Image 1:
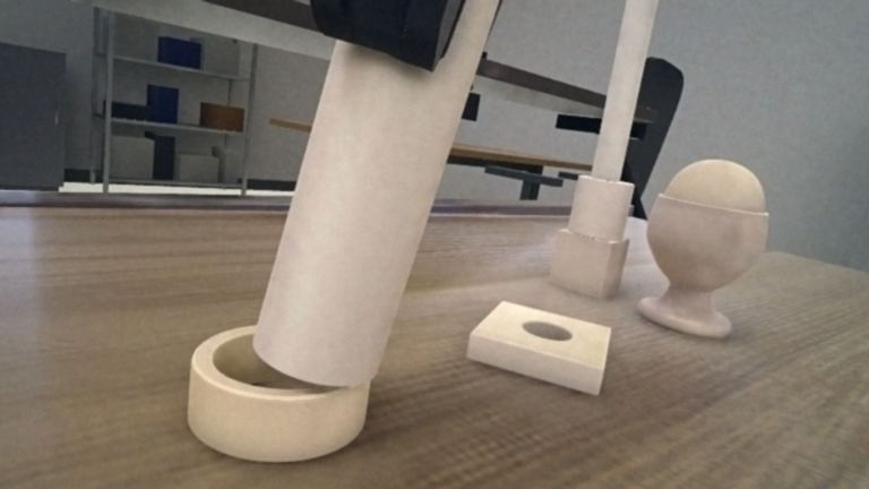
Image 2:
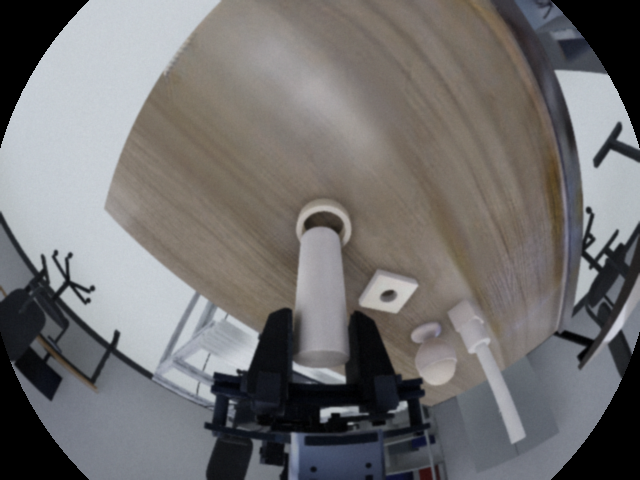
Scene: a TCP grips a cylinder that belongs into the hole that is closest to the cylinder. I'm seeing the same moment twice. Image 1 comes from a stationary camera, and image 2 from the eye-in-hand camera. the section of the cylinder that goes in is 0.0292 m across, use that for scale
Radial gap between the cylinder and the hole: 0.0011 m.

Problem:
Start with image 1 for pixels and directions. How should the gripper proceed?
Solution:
Tilt the cylinder's rear end 9 degrees to the left, pivoting on its leading end. Shift the cylinder 7.0 mm to the left and 4.1 mm further from the camera. Then slide it straight in.
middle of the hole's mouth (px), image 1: (286,354)
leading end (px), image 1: (316,354)
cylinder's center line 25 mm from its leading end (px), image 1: (347,253)
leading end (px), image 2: (320,242)
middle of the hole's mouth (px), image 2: (323,231)
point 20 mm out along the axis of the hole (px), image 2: (323,246)
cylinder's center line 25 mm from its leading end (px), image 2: (320,266)
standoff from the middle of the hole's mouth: 2.5 mm
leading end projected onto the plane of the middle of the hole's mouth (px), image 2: (320,240)
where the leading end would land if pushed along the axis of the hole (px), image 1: (315,363)
